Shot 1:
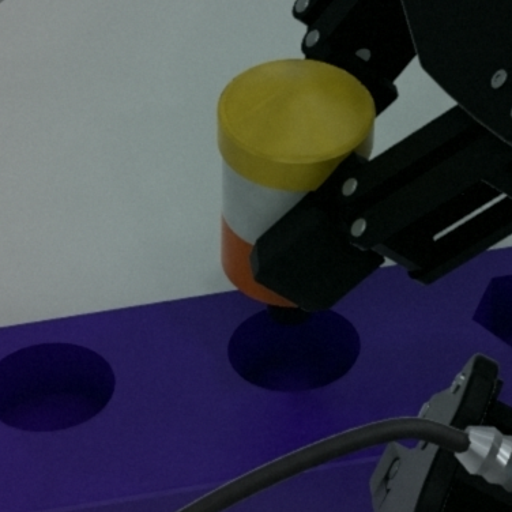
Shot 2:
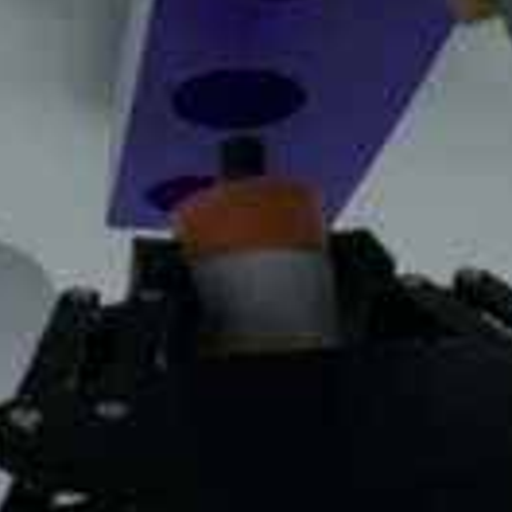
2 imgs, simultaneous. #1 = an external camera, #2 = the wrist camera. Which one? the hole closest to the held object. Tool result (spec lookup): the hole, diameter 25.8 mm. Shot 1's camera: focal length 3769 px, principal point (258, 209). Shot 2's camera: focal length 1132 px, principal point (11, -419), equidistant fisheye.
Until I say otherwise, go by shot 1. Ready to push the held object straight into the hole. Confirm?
No. Swing the held object's back end 4° left and 4° farther from the camera, pivoting on its leading end. Then push it straight in.
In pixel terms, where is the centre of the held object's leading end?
(289, 311)
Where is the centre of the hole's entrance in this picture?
(294, 347)
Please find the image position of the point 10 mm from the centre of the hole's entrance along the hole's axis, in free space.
(291, 308)
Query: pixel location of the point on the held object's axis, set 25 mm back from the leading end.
(292, 216)
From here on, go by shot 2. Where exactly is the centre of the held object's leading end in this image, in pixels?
(239, 145)
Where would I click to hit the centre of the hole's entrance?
(238, 100)
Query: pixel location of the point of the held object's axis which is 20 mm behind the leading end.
(249, 240)
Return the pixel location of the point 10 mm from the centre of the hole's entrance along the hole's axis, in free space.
(238, 147)
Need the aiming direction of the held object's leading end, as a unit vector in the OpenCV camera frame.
[0.03, -0.54, 0.84]
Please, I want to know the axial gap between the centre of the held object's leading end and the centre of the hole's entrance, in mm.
9.4
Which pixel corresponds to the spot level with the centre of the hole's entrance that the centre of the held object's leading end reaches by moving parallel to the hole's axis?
(239, 101)
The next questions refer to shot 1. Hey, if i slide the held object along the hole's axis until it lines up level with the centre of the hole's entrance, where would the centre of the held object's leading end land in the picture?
(292, 348)
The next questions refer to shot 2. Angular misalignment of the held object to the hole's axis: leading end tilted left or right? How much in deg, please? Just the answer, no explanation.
5° left
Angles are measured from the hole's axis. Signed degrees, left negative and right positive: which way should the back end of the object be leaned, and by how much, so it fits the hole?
-5°
